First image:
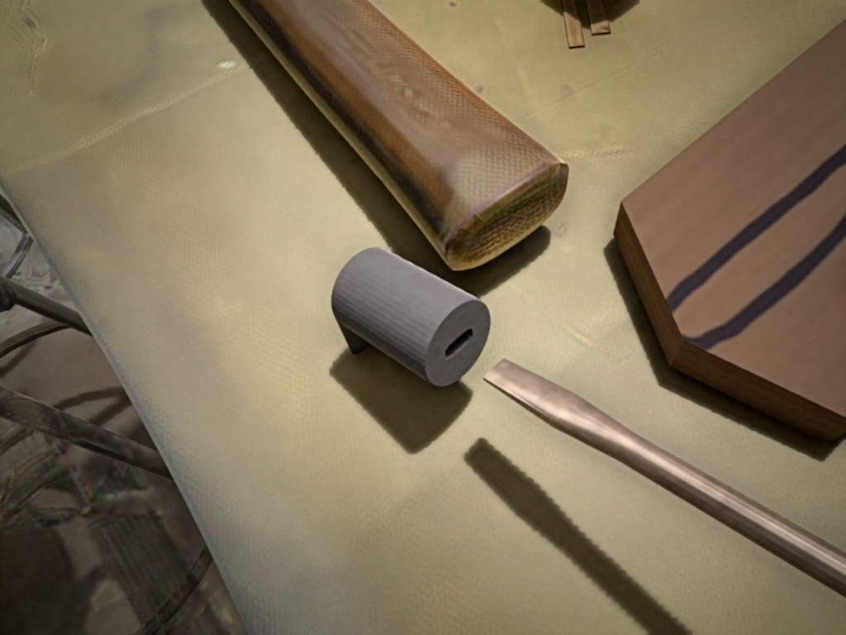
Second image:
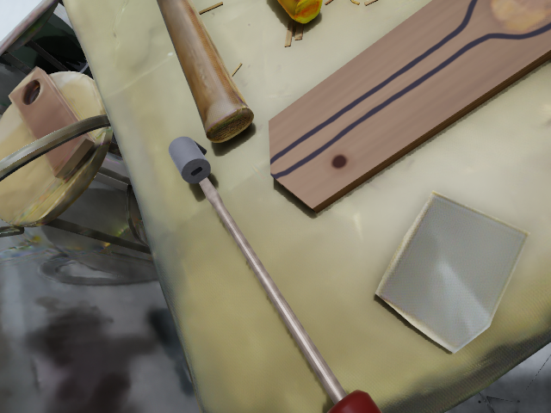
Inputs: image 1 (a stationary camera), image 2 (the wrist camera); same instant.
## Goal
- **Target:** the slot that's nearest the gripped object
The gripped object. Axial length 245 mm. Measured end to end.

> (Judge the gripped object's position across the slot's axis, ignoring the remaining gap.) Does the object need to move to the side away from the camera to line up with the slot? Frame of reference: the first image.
No

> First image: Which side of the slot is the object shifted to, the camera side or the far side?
The far side, 2 mm.

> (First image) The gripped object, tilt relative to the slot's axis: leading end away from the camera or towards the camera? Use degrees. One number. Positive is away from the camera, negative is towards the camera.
0.7

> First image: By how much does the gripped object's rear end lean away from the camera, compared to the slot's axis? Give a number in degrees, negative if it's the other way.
-0.7

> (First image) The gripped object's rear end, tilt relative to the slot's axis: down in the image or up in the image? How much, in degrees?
Up, 0.6 degrees
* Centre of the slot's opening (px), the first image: (459, 343)
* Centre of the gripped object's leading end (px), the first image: (493, 369)
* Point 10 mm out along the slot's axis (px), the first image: (494, 364)
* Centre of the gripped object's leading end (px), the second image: (203, 180)
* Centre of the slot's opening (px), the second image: (196, 171)
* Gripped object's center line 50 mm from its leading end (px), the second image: (233, 228)
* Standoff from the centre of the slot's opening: 9 mm
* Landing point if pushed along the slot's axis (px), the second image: (198, 173)
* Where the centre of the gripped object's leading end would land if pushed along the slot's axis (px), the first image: (461, 349)

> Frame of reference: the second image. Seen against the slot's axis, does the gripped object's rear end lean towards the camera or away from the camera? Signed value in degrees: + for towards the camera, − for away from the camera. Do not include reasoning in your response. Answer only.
1.0

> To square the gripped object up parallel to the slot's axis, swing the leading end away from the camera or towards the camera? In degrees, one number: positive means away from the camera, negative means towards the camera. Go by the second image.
-1.0
